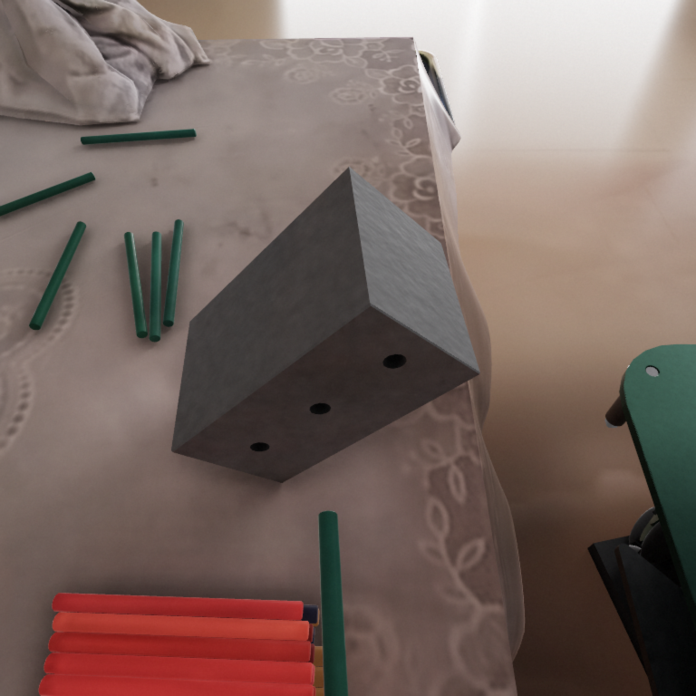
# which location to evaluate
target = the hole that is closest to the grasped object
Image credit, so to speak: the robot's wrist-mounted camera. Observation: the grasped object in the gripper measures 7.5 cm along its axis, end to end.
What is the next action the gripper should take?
It's lined up and straight, so guide it straight in.
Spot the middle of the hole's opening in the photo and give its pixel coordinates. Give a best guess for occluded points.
(320, 408)
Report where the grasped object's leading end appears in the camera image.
(327, 513)
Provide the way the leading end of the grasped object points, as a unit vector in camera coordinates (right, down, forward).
[-0.07, -0.77, 0.64]
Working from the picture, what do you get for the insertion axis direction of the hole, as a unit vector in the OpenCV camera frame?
[-0.08, -0.79, 0.61]
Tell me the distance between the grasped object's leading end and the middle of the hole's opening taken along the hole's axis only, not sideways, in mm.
31 mm
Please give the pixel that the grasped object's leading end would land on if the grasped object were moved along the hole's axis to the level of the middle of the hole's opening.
(321, 409)
